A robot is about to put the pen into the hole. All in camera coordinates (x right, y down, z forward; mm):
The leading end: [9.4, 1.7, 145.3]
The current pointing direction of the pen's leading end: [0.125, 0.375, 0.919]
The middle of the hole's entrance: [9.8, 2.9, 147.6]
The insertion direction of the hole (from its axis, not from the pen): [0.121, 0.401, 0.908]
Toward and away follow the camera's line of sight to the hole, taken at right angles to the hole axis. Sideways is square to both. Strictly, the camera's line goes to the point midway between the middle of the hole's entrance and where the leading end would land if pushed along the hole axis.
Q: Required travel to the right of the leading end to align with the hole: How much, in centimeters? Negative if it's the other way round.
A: 0.0
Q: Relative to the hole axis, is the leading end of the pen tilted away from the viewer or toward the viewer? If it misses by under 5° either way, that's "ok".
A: ok
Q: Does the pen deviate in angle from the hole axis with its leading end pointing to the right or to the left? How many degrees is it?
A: 0°
